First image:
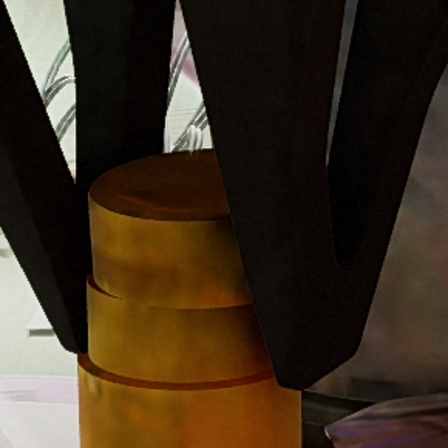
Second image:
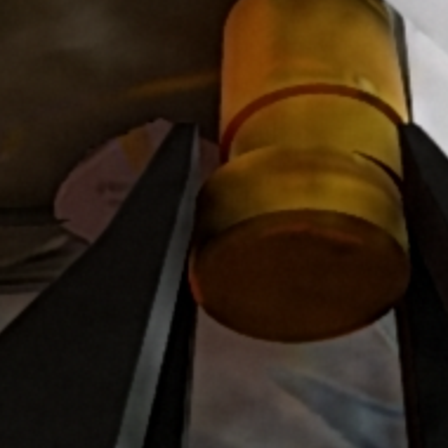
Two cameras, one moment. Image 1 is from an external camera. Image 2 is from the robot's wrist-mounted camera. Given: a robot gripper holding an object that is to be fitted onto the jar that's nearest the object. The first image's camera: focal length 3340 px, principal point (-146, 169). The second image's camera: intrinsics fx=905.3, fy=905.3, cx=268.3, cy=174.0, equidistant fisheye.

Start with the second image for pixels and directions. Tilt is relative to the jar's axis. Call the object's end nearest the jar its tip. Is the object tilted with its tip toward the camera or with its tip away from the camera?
It's tilted 4° with its tip away from the camera.
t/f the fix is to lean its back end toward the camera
false
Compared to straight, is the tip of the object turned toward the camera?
No
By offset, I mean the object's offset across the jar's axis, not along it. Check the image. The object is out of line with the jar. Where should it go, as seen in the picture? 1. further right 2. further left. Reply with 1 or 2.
1
